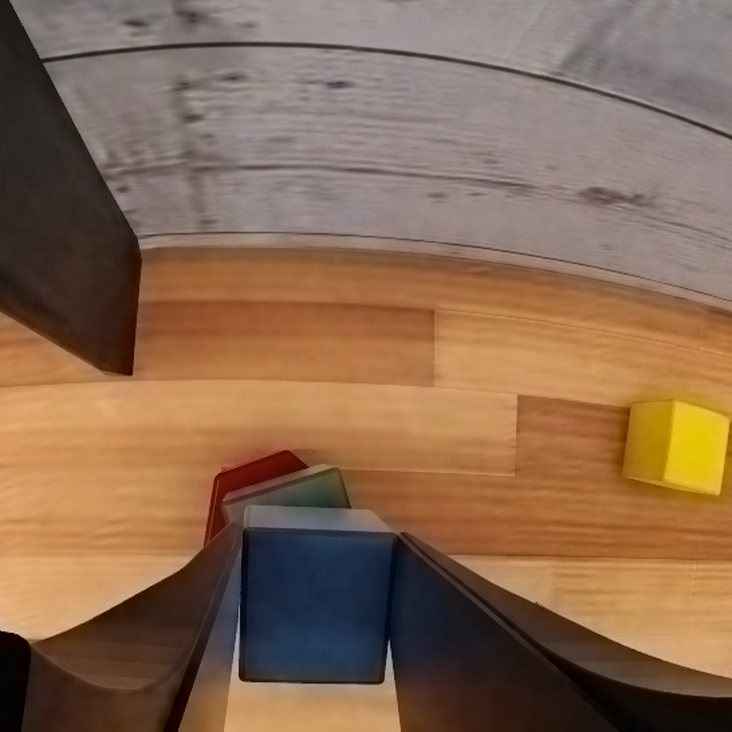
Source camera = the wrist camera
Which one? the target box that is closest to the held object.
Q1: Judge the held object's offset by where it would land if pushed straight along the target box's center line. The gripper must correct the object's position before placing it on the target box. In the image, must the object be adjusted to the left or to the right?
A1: To the left
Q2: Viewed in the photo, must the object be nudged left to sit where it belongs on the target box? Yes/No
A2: Yes
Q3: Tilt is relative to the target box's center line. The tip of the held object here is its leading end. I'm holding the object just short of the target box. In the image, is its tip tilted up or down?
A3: Up
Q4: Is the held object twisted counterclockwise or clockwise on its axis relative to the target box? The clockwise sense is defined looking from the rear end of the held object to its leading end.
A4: Clockwise
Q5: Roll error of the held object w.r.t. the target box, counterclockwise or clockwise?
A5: Clockwise
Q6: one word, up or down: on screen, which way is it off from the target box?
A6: down
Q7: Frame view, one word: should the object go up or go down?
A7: up
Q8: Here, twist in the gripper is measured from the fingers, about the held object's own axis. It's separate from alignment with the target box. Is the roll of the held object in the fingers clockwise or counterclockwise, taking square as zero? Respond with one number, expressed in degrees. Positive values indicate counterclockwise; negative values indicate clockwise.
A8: +1
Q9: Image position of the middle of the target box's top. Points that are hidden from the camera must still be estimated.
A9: (297, 543)
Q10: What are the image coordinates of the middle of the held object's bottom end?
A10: (306, 573)
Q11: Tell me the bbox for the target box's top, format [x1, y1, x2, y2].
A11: [218, 465, 373, 618]
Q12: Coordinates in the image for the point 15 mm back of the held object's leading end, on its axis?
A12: (311, 592)
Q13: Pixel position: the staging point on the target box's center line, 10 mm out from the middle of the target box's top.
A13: (300, 549)
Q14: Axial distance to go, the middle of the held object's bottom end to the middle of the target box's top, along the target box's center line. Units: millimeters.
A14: Hard to tell when looking along the axis: roughly 0 to 13 mm. A look from the side would settle it.
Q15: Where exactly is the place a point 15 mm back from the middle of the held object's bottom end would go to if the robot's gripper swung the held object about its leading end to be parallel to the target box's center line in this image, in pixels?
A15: (312, 587)
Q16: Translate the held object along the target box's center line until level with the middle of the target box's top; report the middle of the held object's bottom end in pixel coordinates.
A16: (304, 568)
